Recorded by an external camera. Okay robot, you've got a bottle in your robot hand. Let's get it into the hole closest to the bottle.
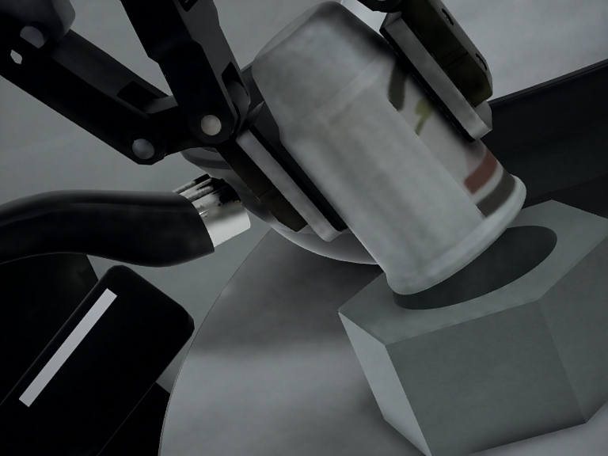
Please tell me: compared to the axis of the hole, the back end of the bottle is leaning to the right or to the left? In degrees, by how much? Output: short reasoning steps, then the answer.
Leading end at (460, 239)
50 mm back along its center line: (340, 94)
If it were straight, that would be at (389, 65)
The difference has a component of 56.2 px to the left
At about 3.95 px/mm, that's 56.2 / 3.95 = 14.2 mm
Its back end leans asin(14.2 / 50) = 16° that way, so its leading end points to the right
=> Left, 16 deg

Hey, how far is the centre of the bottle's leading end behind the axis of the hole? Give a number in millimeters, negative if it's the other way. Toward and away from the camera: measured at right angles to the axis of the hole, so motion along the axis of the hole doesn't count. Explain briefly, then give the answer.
Leading end at (460, 239), hole at (473, 266)
Gap along the axis ≈ 7.5 mm
Pushed straight in, it lands at (470, 265)
Its miss has a component of 2.4 px away from the viewer
Scale that way ≈ 1.25 px/mm
Offset = 2.4 / 1.25 = 1.9 mm
=> +1.9

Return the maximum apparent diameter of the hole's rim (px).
176 px

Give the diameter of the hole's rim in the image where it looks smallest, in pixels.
57 px

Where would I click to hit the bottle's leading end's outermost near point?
(469, 264)

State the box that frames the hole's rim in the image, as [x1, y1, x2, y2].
[392, 225, 557, 309]

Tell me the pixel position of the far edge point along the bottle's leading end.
(451, 217)

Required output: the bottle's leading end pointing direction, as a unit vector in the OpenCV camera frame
[0.63, 0.74, 0.22]
